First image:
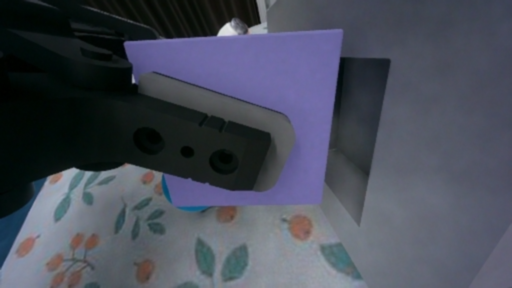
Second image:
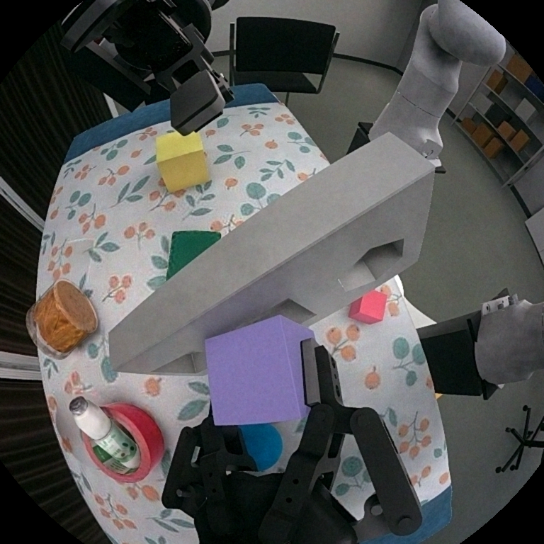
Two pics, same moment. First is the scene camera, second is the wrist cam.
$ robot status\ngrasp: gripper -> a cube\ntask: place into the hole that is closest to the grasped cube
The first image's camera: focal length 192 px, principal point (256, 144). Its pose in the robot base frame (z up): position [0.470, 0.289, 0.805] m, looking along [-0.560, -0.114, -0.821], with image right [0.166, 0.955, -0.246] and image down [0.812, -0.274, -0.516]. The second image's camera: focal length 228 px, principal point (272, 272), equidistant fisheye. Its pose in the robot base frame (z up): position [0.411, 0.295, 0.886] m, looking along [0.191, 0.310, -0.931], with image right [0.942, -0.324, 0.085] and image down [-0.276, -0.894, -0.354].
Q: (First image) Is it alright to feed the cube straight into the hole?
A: No. Tilt the cube's tail end 6° down in the image and 7° toward the camera, pivoting on its leading end. Shift the cube 8 mm down in the image and 2 mm toward the camera. Then push it straight in.
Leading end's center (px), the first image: (310, 109)
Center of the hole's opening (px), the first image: (327, 128)
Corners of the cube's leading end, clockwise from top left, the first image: (301, 40), (344, 28), (321, 205), (296, 141)
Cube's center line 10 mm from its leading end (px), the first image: (284, 110)
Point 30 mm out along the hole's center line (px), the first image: (251, 139)
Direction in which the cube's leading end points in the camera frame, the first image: [1.00, -0.03, -0.05]
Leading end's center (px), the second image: (262, 335)
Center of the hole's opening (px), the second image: (270, 326)
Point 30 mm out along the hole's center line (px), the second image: (287, 369)
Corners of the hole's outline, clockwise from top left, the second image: (215, 338), (288, 297), (316, 314), (259, 344)
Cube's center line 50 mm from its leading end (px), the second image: (277, 416)
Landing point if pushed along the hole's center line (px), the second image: (259, 328)
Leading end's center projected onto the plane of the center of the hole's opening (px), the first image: (323, 108)
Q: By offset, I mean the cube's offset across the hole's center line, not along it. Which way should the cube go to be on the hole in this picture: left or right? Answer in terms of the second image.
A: right
